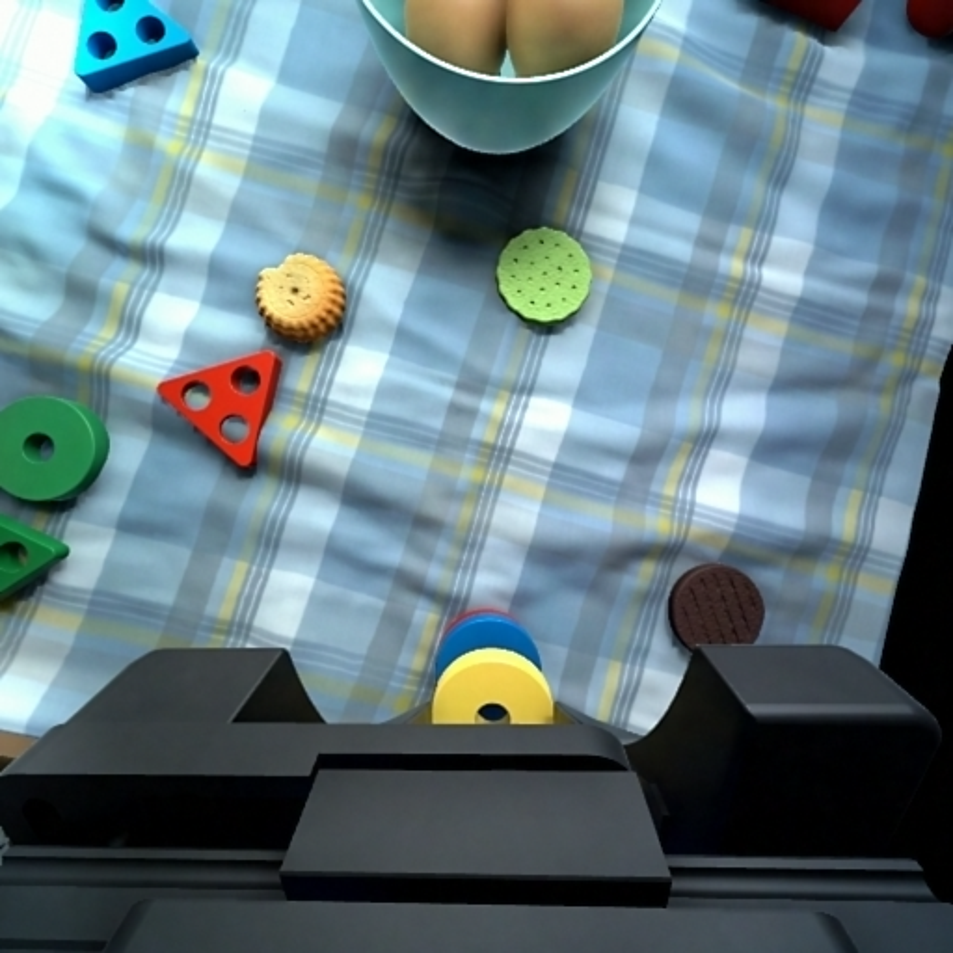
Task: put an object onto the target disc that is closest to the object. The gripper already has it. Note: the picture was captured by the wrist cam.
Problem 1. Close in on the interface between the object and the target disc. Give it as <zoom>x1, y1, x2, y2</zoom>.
<zoom>360, 560, 610, 810</zoom>
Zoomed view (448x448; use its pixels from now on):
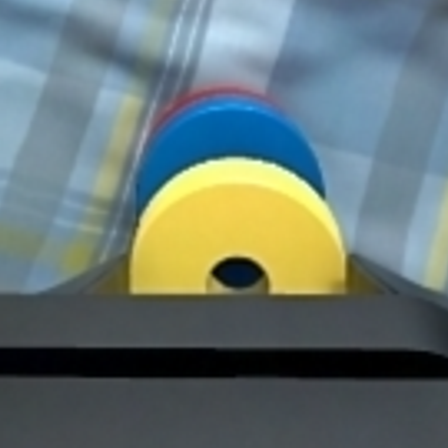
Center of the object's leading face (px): [237, 259]
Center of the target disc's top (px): [231, 202]
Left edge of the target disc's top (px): [135, 220]
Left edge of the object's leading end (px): [133, 273]
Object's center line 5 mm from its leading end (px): [237, 275]
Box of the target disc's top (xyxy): [135, 105, 325, 300]
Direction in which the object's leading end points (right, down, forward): [0.03, -0.08, 1.00]
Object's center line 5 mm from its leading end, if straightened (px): [239, 273]
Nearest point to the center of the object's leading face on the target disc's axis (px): [237, 238]
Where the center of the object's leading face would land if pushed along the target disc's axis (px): [231, 221]
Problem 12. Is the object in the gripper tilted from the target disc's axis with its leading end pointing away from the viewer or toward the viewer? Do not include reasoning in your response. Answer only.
Toward
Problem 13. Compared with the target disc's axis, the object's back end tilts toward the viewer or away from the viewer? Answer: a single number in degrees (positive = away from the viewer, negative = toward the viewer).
5
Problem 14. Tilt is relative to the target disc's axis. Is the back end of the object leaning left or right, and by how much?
Left, 6°
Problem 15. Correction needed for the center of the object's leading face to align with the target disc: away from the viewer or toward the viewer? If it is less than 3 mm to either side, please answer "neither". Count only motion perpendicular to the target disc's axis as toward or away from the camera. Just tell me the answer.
Toward
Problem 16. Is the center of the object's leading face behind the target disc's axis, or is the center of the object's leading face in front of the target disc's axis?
Behind
